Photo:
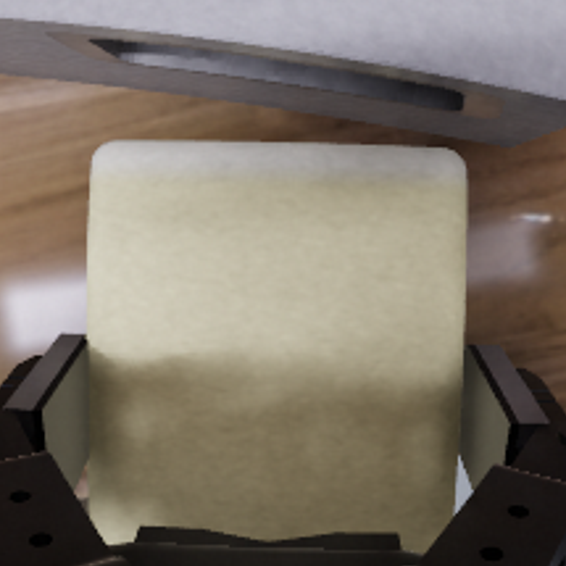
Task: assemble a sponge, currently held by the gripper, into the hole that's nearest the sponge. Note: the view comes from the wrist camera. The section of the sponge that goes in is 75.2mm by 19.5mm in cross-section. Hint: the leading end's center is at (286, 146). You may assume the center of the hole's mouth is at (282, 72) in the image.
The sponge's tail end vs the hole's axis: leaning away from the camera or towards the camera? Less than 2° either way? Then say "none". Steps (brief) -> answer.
If it were straight, the sponge would be seen about 84° from end-on
It's seen about 79° from end-on
Its tail end leans 84 - 79 = 5° towards the camera, so its leading end points away from the camera
Answer: Towards
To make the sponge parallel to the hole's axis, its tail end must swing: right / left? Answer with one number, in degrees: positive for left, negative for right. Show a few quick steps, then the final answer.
Leading end at (286, 146)
50 mm back along its center line: (280, 400)
If it were straight, that would be at (249, 394)
The difference has a component of 31.3 px right
At about 5.03 px/mm, that's 31.3 / 5.03 = 6.2 mm
Its tail end leans asin(6.2 / 50) = 7° that way, so its leading end points left
Answer: 7
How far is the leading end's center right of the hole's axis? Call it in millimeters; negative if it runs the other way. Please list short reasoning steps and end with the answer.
Leading end at (286, 146), hole at (282, 72)
Gap along the axis ≈ 14.7 mm
Pushed straight in, it lands at (297, 74)
Its miss has a component of 15.7 px right
Scale that way ≈ 5.01 px/mm
Offset = 15.7 / 5.01 = 3.1 mm
Answer: 3.1
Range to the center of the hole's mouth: 15.6 cm
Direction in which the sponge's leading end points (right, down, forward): [0.02, -1.00, 0.02]
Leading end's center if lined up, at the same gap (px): (271, 144)
